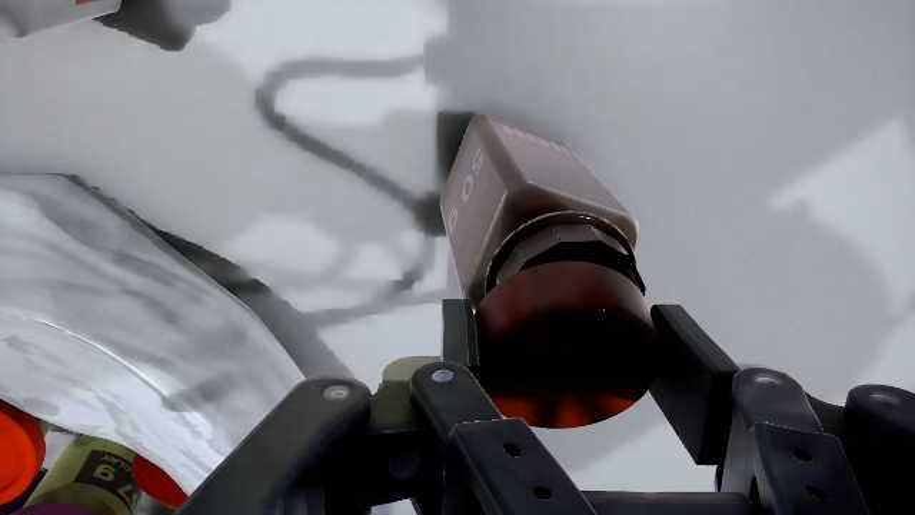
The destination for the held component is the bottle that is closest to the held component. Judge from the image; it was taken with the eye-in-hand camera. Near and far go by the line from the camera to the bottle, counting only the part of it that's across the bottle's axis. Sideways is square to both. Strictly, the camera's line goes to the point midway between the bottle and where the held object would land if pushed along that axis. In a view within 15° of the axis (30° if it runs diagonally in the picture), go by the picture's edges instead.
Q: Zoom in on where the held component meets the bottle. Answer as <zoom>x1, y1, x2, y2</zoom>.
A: <zoom>310, 145, 680, 515</zoom>
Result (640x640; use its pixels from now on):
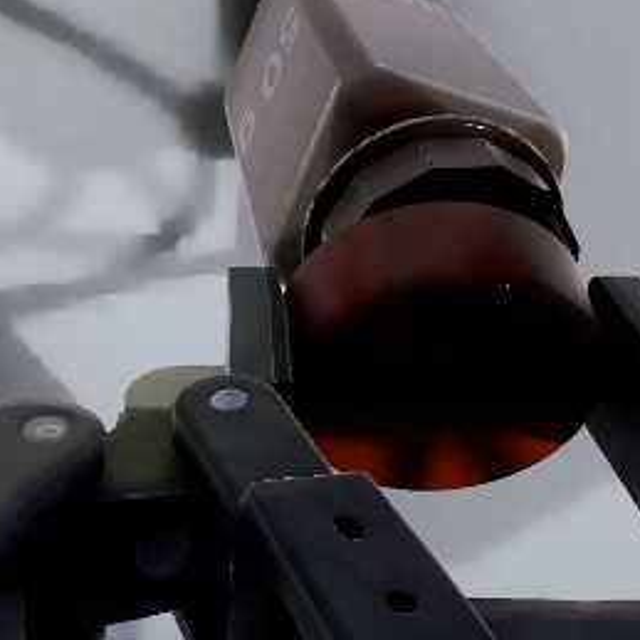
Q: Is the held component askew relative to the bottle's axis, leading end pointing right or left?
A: right
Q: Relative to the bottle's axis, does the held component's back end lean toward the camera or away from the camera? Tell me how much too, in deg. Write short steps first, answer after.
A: Leading end at [430, 319]
10 mm back along its center line: [439, 370]
If it were straight, that would be at [448, 358]
The difference has a component of 8.8 px away from the camera
At about 5.96 px/mm, that's 8.8 / 5.96 = 1.5 mm
Its back end leans asin(1.5 / 10) = 9° that way, so its leading end points toward the camera
Final answer: away, 9 deg
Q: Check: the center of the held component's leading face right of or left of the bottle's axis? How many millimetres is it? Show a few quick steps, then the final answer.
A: Leading end at [430, 319], bottle at [456, 281]
Gap along the axis ≈ 6.6 mm
Pushed straight on, it lands at [419, 295]
Its miss has a component of 39.6 px left
Scale that way ≈ 6.78 px/mm
Offset = 39.6 / 6.78 = 5.8 mm
Final answer: left, 5.8 mm
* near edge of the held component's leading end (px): [369, 213]
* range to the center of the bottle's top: 17.3 cm
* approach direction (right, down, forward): [-0.11, -0.43, 0.90]
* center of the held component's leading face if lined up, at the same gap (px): [468, 304]
